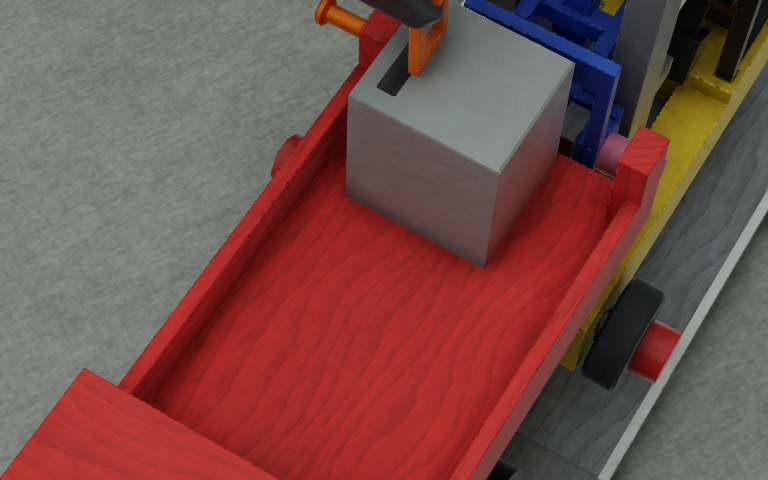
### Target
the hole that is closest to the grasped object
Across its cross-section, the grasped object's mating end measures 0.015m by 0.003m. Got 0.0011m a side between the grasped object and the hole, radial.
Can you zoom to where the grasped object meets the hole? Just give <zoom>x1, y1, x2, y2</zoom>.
<zoom>300, 0, 480, 180</zoom>
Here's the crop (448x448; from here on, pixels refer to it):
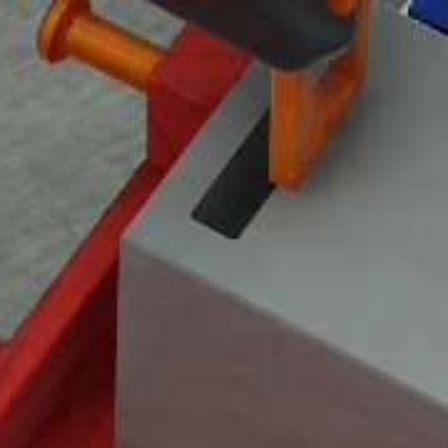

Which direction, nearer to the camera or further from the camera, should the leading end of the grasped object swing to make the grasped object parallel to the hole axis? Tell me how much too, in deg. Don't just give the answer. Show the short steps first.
If it were straight, the grasped object would be seen about 35° from end-on
It's seen about 36° from end-on
Its upper end leans 36 - 35 = 1° further from the camera, so its leading end points nearer to the camera
=> Further, 1°

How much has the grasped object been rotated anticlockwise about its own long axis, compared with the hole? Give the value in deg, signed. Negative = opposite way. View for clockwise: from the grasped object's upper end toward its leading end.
4

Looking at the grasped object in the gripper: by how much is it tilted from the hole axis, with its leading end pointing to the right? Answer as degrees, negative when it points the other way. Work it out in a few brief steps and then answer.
Leading end at (317, 130)
10 mm back along its center line: (320, 65)
If it were straight, that would be at (322, 67)
The difference has a component of 2.6 px to the left
At about 10.91 px/mm, that's 2.6 / 10.91 = 0.2 mm
Its upper end leans asin(0.2 / 10) = 1° that way, so its leading end points to the right
=> 1

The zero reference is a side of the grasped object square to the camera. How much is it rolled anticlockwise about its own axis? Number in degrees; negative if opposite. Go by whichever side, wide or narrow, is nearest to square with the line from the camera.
-24

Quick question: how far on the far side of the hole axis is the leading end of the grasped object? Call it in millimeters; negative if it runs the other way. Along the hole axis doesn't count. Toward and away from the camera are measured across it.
3.8

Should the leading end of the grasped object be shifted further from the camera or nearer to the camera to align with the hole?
Nearer

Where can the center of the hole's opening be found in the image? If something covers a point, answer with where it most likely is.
(259, 164)

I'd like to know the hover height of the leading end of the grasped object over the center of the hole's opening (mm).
0.9 mm

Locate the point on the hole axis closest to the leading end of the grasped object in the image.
(259, 158)

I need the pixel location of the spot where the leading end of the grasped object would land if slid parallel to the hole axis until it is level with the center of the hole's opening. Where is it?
(317, 135)
